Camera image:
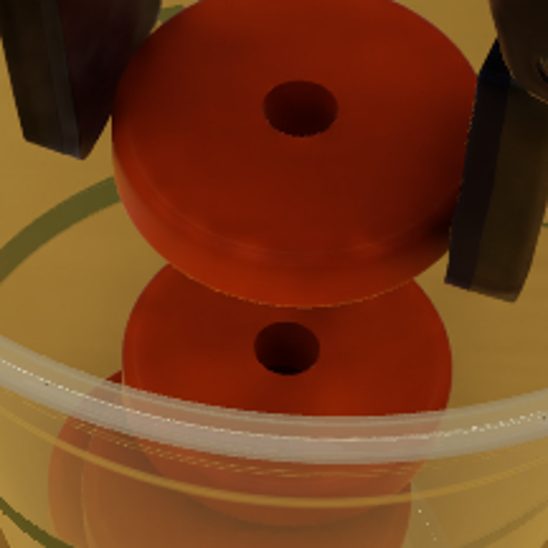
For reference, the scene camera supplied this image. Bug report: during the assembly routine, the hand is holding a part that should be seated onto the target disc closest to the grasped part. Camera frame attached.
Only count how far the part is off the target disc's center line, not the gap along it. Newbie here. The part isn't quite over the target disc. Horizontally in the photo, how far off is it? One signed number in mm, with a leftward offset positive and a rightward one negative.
+1.1 mm
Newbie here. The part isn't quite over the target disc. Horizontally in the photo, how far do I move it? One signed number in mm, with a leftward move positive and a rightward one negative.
-1.1 mm
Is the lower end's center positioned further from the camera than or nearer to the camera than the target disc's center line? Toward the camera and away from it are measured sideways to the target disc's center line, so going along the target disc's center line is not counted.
Further
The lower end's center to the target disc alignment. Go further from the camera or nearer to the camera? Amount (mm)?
Nearer, 3.1 mm
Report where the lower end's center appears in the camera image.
(295, 165)
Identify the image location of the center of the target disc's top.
(286, 347)
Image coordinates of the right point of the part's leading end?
(480, 182)
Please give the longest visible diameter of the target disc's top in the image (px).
330 px
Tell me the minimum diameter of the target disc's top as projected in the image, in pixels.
266 px
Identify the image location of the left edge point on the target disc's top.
(124, 329)
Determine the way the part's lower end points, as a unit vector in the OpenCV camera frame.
[0.06, 0.60, 0.80]
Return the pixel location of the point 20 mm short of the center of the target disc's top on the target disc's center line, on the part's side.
(298, 240)
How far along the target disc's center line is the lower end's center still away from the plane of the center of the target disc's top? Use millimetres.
28.4 mm
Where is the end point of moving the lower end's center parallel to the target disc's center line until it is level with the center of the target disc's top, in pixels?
(279, 324)
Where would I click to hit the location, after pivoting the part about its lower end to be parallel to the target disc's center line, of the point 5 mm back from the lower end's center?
(298, 134)
